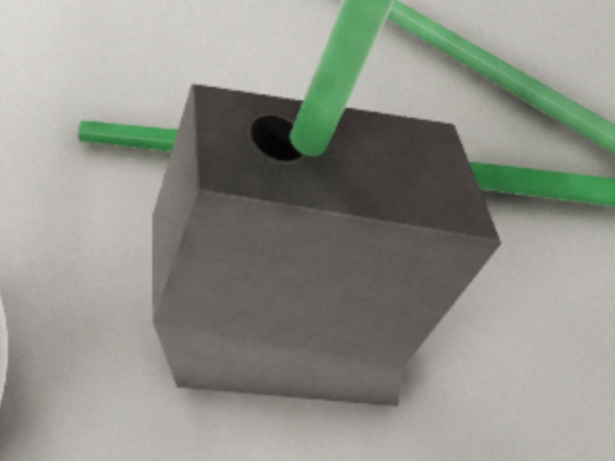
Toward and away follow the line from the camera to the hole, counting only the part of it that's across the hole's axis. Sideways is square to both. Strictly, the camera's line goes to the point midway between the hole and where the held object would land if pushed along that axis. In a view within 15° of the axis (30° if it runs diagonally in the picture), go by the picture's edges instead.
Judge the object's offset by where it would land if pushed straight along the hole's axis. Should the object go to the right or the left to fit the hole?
It should go to the left.
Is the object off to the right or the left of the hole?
It's off to the right.
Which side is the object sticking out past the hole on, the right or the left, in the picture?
right
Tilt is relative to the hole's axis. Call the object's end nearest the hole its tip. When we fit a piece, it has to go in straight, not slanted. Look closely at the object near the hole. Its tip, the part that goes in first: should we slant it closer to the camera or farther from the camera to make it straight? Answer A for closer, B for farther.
A
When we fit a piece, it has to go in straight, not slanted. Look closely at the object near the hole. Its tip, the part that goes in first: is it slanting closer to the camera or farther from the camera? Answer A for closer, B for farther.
B
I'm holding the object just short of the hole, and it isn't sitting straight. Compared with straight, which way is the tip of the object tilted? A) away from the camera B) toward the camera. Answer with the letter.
A
